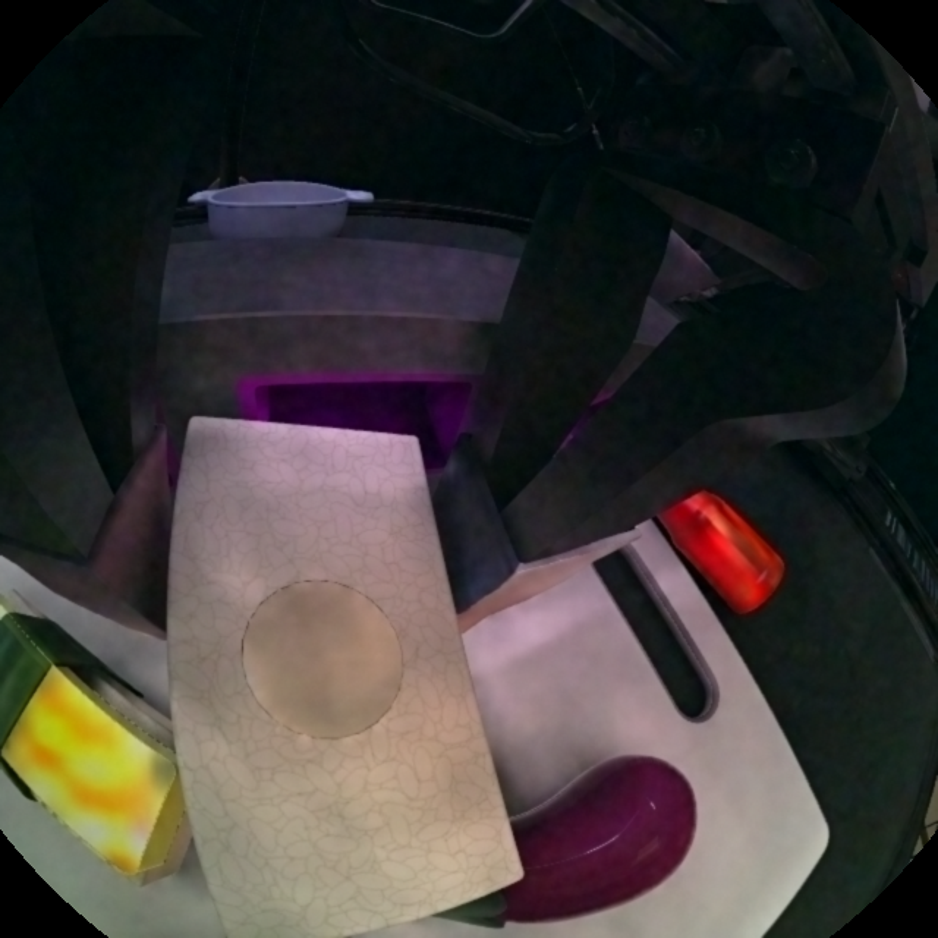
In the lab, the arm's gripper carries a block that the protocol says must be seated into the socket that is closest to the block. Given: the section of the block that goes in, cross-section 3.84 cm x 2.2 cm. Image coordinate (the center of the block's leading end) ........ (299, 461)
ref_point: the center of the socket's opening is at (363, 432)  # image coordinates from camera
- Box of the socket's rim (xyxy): [254, 382, 473, 480]
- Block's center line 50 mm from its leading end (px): (332, 767)
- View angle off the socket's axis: 44°
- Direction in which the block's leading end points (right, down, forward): [-0.23, -0.84, 0.50]
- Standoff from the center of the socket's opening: 9.4 mm
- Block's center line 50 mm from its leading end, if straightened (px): (345, 768)

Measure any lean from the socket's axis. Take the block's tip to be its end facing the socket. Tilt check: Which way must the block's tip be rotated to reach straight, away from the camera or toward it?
The tip must be rotated 8° away from the camera.

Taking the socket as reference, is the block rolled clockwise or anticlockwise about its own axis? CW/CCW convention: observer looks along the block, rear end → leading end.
Clockwise

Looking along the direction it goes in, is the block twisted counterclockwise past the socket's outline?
No.

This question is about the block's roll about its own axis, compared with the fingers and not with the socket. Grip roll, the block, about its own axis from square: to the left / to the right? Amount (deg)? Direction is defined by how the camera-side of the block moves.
Right, 1°

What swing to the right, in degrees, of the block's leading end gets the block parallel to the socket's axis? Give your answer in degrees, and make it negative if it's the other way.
-3

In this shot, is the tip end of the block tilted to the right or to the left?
It's tilted to the right.

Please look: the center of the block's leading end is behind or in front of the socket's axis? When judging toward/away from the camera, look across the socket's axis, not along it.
In front

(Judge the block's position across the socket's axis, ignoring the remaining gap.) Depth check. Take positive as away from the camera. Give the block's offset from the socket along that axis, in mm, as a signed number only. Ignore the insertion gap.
-3.8
